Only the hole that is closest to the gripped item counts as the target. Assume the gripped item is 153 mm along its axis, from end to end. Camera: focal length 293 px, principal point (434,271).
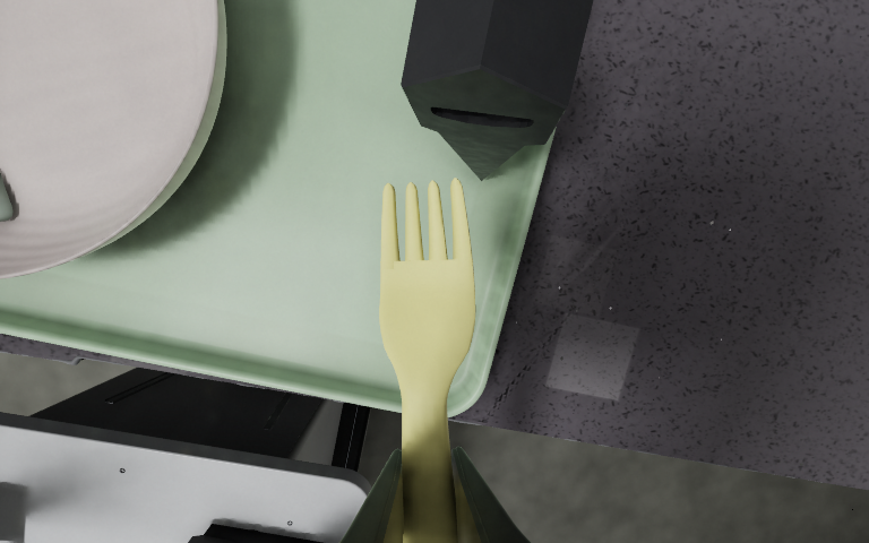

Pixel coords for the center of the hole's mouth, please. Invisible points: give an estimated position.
(480,119)

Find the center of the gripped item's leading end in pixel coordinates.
(422,181)

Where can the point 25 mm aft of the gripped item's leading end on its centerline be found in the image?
(426,274)

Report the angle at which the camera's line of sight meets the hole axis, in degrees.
67

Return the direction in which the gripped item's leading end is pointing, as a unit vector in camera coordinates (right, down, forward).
[-0.04, -0.99, -0.12]

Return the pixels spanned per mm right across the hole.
3.5

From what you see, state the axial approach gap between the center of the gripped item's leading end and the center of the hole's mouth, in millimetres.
21.5

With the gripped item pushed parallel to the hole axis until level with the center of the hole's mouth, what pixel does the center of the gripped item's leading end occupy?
(438,98)

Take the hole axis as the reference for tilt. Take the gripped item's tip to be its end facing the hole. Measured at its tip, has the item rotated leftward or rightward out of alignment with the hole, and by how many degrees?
Leftward, 14°

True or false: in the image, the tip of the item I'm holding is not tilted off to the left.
False

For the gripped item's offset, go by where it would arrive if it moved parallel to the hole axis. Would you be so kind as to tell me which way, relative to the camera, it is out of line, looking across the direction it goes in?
Toward the camera

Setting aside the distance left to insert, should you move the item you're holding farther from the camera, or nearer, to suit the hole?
Farther

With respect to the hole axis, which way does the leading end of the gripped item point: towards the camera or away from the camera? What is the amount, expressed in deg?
1 degree towards
